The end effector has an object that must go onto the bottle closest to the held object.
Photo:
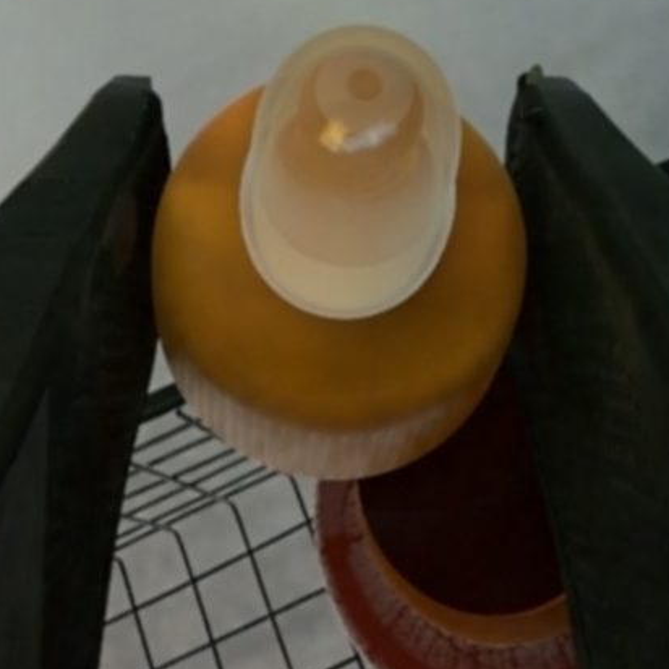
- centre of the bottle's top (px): (484, 466)
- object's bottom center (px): (332, 290)
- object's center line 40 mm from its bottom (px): (349, 116)

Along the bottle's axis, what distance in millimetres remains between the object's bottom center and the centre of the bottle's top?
Can't tell exactly when looking along the axis: about 10 to 23 mm. A look from the side would help.

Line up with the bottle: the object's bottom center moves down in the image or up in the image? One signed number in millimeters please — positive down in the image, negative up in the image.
+14

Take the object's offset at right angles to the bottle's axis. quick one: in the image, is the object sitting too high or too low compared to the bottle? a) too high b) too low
a

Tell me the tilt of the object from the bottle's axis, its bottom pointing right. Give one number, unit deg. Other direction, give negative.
-12

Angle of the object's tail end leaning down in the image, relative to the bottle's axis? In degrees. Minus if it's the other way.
-1

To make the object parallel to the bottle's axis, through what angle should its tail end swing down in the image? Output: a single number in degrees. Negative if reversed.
+1
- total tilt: 12°
